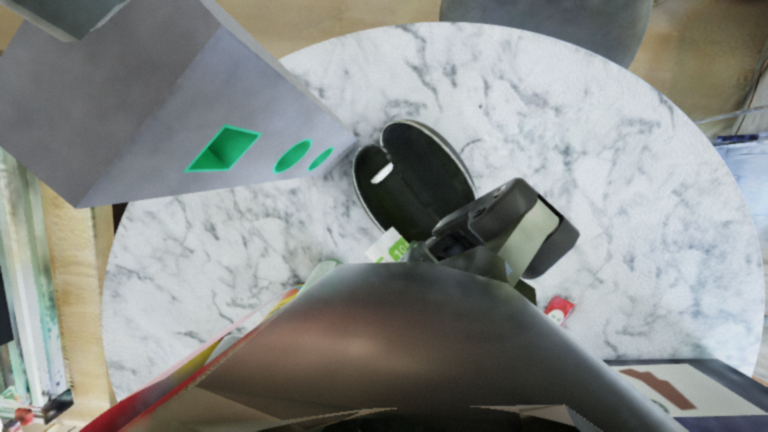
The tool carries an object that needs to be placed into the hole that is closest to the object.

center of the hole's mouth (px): (293, 156)
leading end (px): (378, 239)
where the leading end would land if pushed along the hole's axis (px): (297, 154)

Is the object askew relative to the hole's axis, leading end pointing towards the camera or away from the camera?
away

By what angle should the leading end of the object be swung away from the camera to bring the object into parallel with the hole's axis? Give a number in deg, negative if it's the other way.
-13
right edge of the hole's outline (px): (309, 142)
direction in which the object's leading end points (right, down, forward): [-0.69, -0.72, 0.08]

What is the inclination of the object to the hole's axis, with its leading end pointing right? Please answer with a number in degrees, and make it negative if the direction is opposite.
1

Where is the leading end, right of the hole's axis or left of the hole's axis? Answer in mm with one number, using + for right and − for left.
3

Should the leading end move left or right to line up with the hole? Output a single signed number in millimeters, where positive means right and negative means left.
-3

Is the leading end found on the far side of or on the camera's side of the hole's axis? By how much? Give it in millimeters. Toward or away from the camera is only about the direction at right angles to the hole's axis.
Unclear from this view: somewhere between 1 mm to the camera's side and 9 mm to the far side. I'd look again from closer, or from another side.
